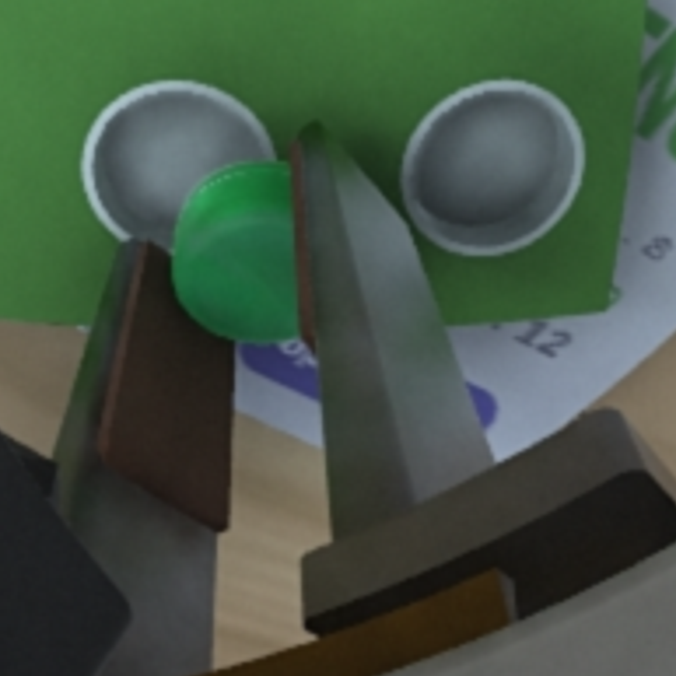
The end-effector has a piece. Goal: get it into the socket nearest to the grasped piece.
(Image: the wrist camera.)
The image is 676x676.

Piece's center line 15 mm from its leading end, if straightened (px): (262, 269)
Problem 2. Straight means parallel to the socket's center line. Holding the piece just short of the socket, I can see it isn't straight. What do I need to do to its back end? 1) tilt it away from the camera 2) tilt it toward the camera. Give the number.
2
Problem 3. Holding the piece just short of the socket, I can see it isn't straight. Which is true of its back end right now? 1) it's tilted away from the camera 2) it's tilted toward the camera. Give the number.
1
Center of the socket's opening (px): (179, 174)
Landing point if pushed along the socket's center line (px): (261, 220)
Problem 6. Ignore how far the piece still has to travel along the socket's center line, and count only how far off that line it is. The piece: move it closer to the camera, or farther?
Closer
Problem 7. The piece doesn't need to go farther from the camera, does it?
No, it doesn't.
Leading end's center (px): (261, 229)
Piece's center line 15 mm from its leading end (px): (263, 283)
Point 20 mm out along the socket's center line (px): (167, 223)
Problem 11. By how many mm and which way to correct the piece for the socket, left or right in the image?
15.4 mm left
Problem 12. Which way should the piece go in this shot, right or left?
It should go left.
